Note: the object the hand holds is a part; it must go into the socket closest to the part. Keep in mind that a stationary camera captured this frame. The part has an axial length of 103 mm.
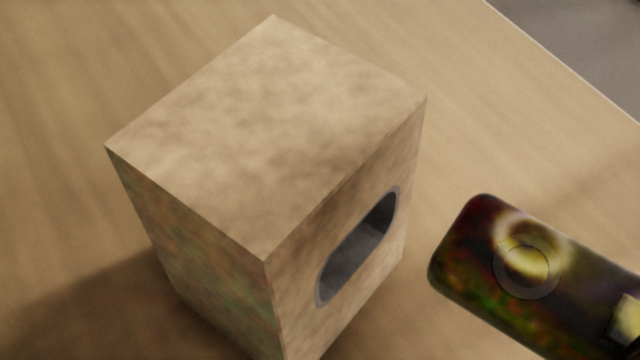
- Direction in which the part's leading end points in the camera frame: [-0.82, -0.49, 0.30]
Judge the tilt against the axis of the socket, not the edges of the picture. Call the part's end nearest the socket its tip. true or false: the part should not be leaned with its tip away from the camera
false
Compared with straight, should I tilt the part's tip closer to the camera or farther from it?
Farther from the camera.
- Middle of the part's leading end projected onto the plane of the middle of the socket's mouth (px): (388, 196)
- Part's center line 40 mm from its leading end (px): (616, 331)
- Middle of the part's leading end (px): (447, 232)
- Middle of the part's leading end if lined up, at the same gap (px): (416, 284)
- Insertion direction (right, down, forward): [-0.78, -0.49, 0.40]
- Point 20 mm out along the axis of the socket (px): (429, 292)
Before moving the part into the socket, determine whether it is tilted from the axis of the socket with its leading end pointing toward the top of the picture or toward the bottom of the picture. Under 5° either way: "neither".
neither
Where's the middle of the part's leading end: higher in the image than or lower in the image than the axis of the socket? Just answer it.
Higher
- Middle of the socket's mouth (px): (359, 246)
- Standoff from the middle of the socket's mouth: 16.5 mm
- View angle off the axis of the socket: 73°
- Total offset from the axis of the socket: 13.9 mm
